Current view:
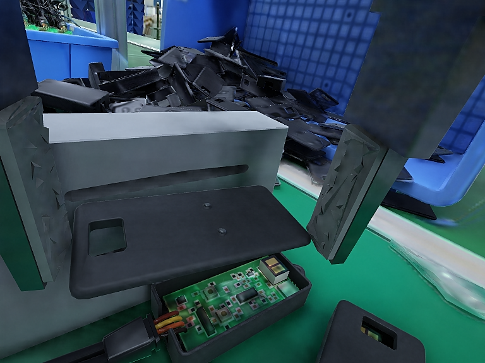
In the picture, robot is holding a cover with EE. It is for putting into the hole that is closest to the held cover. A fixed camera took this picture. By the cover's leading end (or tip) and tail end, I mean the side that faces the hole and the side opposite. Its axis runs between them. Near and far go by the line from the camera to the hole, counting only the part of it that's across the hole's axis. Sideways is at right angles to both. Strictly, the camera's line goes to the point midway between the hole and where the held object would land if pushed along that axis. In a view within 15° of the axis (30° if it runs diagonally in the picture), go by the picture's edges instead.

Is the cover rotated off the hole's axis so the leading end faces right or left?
Right
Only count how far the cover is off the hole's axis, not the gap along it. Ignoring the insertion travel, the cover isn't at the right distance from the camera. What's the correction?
Bring it closer to the camera.
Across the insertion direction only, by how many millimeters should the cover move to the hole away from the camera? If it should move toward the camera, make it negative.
-3.1 mm
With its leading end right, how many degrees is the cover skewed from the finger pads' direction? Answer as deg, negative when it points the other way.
-12
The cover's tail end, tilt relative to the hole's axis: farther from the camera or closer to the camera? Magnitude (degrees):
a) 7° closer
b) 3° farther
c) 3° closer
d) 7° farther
c
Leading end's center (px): (184, 193)
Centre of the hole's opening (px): (174, 178)
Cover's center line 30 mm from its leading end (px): (212, 251)
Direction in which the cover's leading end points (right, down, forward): [-0.43, -0.51, 0.75]
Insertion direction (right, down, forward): [-0.55, -0.47, 0.69]
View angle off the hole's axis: 36°
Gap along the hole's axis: 6.6 mm
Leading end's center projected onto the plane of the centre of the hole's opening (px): (177, 184)
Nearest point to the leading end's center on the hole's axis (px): (181, 187)
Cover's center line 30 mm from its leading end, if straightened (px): (226, 245)
